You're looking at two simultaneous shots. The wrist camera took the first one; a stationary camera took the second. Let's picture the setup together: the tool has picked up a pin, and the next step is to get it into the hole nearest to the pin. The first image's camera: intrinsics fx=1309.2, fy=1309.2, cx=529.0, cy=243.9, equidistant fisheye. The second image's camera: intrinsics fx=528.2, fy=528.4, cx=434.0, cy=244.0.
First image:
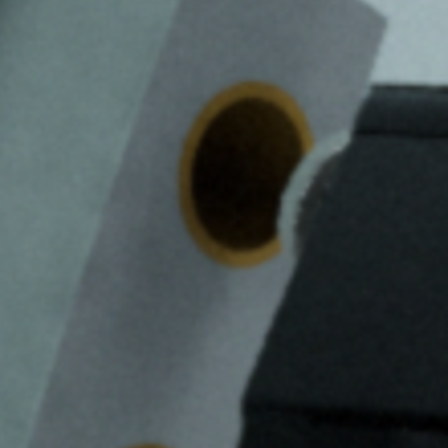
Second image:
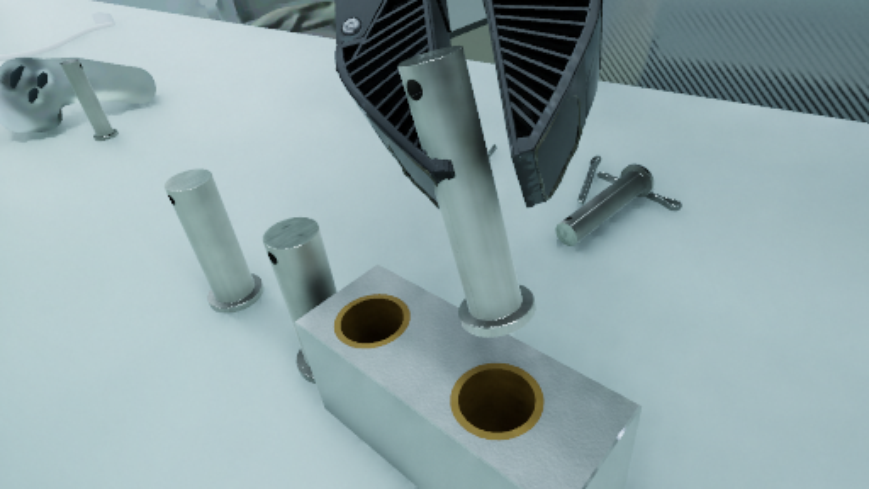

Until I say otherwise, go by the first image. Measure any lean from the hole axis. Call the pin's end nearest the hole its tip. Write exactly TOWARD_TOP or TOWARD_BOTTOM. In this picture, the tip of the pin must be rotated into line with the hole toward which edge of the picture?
TOWARD_BOTTOM

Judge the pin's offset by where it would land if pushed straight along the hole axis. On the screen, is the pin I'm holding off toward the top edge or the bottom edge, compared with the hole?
bottom

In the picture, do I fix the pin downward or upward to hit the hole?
Fix it upward in the picture.

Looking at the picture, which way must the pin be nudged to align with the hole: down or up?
Up

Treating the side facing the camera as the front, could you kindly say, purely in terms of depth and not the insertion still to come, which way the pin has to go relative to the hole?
Toward the back

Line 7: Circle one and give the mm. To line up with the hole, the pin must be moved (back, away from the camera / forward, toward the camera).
Back, away from the camera, 7 mm
